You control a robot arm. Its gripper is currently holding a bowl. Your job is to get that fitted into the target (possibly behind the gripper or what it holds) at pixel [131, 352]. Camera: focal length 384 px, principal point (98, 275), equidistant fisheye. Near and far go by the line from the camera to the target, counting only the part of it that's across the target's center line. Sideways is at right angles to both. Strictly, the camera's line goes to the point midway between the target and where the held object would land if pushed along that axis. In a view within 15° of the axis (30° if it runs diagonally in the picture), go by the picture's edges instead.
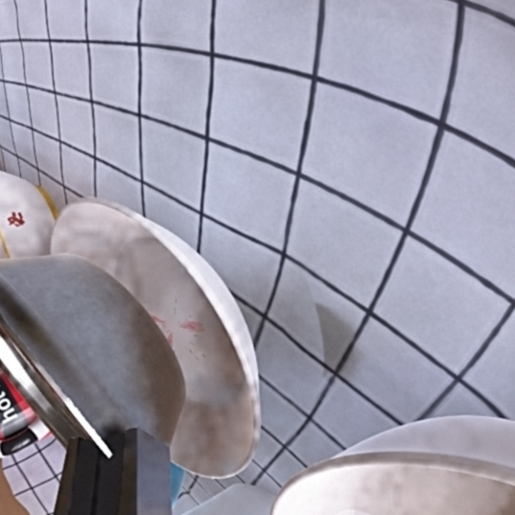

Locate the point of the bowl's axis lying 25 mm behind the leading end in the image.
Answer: (80, 363)
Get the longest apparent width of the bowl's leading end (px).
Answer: 191
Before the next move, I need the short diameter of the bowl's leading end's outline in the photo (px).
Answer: 67
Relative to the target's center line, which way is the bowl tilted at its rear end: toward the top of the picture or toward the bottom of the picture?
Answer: Down
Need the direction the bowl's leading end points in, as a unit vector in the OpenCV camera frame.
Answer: [0.75, -0.54, 0.39]
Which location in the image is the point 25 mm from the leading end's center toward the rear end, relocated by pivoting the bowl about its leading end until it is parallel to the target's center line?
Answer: (76, 356)
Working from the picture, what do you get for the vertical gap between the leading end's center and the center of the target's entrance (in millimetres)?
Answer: 12.1
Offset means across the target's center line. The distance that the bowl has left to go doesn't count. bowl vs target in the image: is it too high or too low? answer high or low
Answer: high
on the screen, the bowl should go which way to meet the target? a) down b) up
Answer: a
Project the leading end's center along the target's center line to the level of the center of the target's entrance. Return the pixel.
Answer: (133, 323)
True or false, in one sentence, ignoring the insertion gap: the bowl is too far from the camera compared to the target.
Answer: False, it is not too far from the camera.
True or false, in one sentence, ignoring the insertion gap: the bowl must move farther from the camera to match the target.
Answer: True, it must move farther from the camera.
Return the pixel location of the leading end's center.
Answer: (116, 334)
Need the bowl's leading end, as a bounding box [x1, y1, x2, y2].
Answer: [56, 252, 187, 406]
